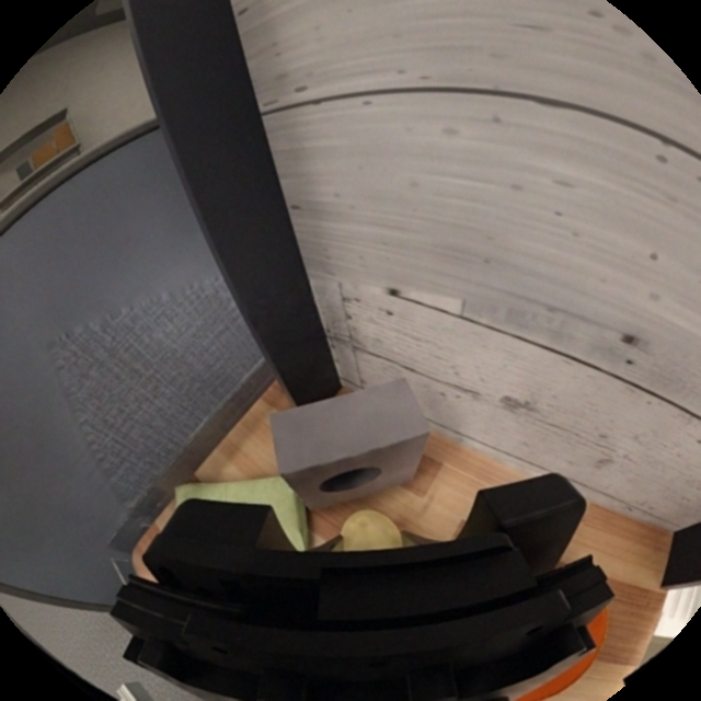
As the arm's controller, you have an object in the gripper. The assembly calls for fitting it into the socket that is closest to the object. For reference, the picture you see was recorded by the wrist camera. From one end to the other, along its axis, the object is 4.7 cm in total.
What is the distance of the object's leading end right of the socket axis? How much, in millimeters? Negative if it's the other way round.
-0.3

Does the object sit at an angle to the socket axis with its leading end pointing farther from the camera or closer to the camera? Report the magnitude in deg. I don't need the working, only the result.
6° closer

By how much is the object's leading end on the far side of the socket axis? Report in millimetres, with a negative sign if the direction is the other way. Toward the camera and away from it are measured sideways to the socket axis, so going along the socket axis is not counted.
2.9
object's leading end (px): (359,511)
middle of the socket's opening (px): (350,480)
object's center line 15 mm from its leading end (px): (368,536)
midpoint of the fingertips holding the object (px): (370,539)
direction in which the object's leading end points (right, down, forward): [-0.29, -0.77, 0.57]
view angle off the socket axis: 72°
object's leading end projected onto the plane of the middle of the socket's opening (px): (350,482)
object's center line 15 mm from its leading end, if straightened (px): (368,536)
